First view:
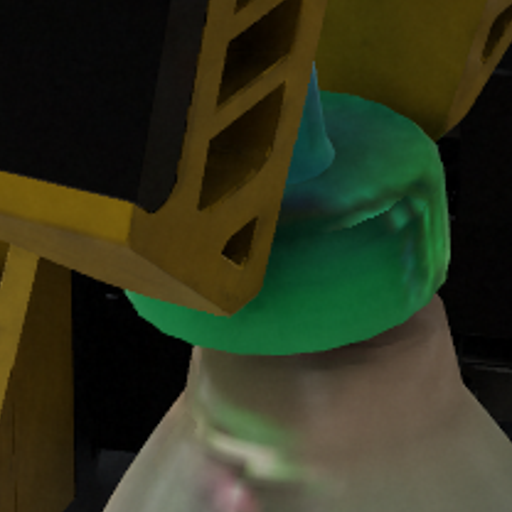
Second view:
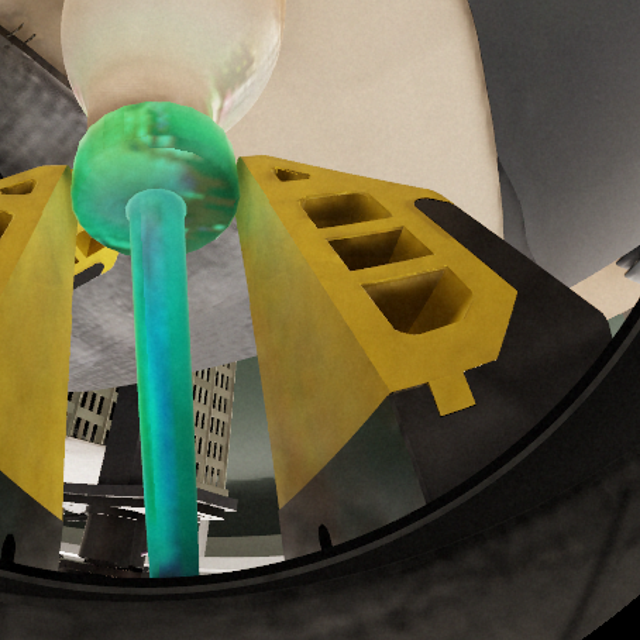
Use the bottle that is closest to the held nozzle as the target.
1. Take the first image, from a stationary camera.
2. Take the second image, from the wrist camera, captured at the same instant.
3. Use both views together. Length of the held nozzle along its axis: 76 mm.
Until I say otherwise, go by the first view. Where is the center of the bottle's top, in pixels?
(321,310)
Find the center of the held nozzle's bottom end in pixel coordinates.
(285,270)
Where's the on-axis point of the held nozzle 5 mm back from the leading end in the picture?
(281,227)
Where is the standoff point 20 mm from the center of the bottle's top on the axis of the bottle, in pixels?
(315,120)
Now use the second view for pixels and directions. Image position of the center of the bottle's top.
(143,141)
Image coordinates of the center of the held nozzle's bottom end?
(154,165)
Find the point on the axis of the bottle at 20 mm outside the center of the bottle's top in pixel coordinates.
(124,213)
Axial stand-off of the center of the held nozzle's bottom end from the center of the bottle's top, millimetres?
5.0 mm
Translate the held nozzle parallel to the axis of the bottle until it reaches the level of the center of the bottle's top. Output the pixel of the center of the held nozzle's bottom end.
(158,149)
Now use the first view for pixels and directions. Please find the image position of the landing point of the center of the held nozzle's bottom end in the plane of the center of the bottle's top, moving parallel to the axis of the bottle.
(286,316)
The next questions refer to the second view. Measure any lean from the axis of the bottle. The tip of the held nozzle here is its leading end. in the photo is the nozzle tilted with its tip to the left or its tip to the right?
left
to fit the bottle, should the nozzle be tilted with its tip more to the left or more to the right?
right
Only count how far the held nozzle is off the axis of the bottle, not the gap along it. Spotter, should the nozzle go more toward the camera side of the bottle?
Yes
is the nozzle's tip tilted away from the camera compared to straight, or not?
yes
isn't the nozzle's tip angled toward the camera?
no
